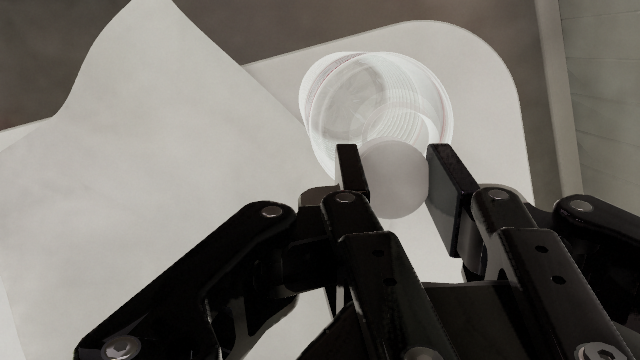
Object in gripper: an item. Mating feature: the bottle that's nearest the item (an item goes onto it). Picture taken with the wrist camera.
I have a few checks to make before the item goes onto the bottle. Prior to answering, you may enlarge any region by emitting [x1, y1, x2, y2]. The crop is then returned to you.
[260, 50, 500, 290]
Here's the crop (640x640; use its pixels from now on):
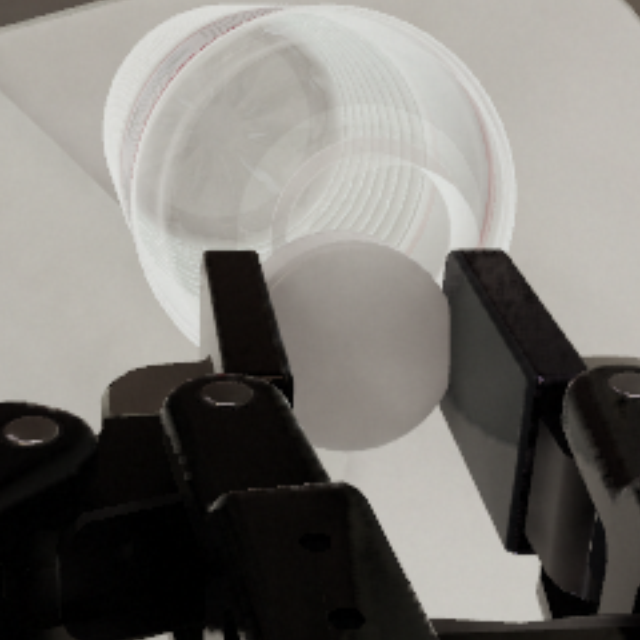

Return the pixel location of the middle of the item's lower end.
(335, 332)

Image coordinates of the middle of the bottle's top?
(370, 238)

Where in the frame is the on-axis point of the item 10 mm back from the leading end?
(348, 345)

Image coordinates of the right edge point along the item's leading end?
(438, 331)

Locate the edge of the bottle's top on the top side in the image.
(374, 136)

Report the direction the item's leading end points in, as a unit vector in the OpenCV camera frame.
[-0.03, -0.17, 0.99]

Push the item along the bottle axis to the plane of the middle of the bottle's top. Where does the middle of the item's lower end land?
(314, 307)

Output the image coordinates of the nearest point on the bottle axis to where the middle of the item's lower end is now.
(397, 257)

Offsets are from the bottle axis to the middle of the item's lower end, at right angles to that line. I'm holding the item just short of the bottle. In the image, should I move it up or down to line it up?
up

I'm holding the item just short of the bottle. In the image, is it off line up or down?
down

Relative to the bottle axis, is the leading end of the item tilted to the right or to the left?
Right

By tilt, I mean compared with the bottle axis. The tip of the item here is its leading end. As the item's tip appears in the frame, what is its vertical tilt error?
Tip tilted down

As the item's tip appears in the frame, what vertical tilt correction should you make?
Tip tilted up

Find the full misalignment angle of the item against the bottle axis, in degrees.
6 degrees
